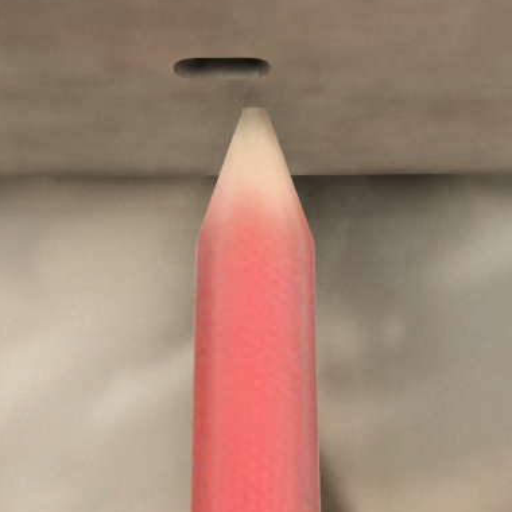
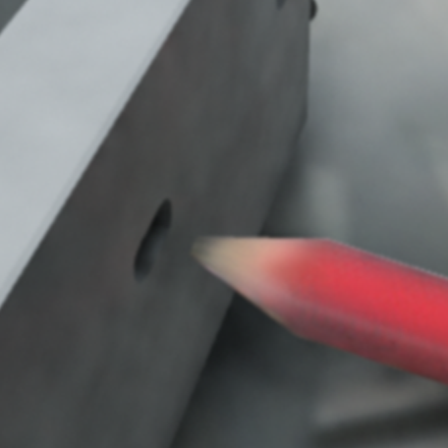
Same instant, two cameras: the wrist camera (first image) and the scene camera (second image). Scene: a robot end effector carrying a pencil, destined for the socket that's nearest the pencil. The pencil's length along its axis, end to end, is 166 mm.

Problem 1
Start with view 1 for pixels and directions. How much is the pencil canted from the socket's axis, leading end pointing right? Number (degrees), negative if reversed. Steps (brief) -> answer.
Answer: Leading end at [254, 108]
30 mm back along its center line: [255, 392]
If it were straight, that would be at [259, 392]
The difference has a component of 3.6 px left
At about 9.87 px/mm, that's 3.6 / 9.87 = 0.4 mm
Its rear end leans asin(0.4 / 30) = 1° that way, so its leading end points right
=> 1
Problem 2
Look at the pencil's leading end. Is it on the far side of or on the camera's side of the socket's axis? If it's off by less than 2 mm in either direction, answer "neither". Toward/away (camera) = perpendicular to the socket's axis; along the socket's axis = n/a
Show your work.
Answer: View 1: leading end at [254, 108], socket at [222, 68]
View 2: leading end at [193, 246], socket at [153, 240]
Let g be the gap along the axis, d the offset away from view 1's camera, and s the offset to the right in view 1
s ≈ 3.6 mm
In view 1 it looks 4.6 mm out along the axis: 0.92 g + 0.39 d - 0.01 s = 4.6
In view 2 it looks -0.5 mm across the axis (down is positive): 0.55 d - 0.83 s = -0.5
Solving: g = 3.1 mm, d = 4.5 mm
=> far side
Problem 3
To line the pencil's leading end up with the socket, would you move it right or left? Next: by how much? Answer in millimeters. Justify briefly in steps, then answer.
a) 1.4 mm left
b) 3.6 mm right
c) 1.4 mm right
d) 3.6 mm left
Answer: Leading end at [254, 108], socket at [222, 68]
Gap along the axis ≈ 3.0 mm
Pushed straight in, it lands at [254, 84]
Its miss has a component of 32.0 px right
Scale that way ≈ 8.84 px/mm
Offset = 32.0 / 8.84 = 3.6 mm
=> d
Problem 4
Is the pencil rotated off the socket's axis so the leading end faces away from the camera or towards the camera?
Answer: towards
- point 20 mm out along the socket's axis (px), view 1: [222, 250]
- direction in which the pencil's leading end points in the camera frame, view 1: [0.00, -0.94, 0.33]
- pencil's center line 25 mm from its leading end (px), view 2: [391, 312]
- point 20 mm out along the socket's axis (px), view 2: [322, 282]
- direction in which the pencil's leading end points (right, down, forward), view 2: [-0.95, -0.31, 0.02]
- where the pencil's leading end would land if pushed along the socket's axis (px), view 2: [170, 240]
